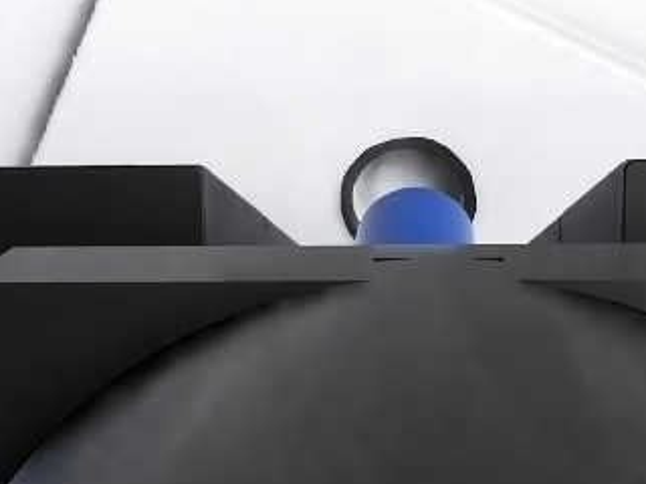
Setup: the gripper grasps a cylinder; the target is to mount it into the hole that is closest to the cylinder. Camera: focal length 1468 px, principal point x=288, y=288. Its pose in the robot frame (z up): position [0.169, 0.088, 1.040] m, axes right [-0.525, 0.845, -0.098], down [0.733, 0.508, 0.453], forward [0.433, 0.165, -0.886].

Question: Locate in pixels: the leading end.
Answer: x=415, y=240
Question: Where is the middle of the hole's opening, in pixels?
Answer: x=407, y=200
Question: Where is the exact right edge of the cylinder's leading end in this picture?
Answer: x=474, y=243
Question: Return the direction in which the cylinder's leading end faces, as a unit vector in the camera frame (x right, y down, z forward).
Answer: [0.08, -0.45, 0.89]
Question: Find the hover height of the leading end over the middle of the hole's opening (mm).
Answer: 25.9 mm
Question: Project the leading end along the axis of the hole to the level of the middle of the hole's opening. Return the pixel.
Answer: x=419, y=168
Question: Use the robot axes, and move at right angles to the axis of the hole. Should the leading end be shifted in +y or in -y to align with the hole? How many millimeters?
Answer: +y, 1.6 mm
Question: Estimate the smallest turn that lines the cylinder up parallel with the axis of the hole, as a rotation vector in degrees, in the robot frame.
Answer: [1, 1, 0]
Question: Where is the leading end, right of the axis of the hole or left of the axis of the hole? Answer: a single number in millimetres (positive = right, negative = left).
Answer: 1.4
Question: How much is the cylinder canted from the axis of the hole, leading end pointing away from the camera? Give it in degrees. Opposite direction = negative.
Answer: 0.5
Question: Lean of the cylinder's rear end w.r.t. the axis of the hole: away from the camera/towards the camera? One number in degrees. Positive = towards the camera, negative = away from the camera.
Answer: 0.5
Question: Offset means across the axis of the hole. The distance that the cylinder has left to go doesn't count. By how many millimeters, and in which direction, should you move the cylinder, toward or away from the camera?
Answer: 5.4 mm away from the camera
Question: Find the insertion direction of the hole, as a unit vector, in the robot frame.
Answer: [0.00, 0.00, -1.00]
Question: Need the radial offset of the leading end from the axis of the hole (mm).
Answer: 5.6 mm
